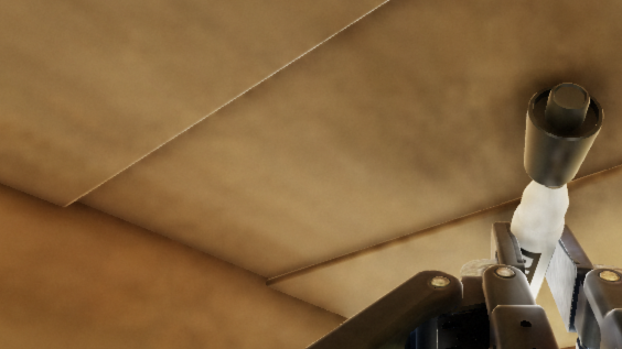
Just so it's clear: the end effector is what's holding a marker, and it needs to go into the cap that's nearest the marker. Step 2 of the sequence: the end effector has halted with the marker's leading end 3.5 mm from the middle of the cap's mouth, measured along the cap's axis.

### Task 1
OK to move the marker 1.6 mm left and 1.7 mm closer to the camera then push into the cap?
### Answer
No. That move goes the wrong way. Tilt the marker's rear end 4 deg farther from the camera, pivoting on its leading end. Move the marker 1.6 mm left and 1.7 mm farther from the camera. Then slide it straight in.
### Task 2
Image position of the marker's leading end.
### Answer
[552, 178]
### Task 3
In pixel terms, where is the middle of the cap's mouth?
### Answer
[550, 165]
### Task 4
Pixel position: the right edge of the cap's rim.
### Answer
[575, 172]
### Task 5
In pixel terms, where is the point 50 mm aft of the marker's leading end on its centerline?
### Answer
[525, 262]
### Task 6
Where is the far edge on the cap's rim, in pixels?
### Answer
[555, 147]
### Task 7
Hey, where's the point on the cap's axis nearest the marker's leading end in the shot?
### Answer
[548, 172]
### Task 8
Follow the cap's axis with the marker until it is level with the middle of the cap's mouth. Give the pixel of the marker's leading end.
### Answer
[554, 171]
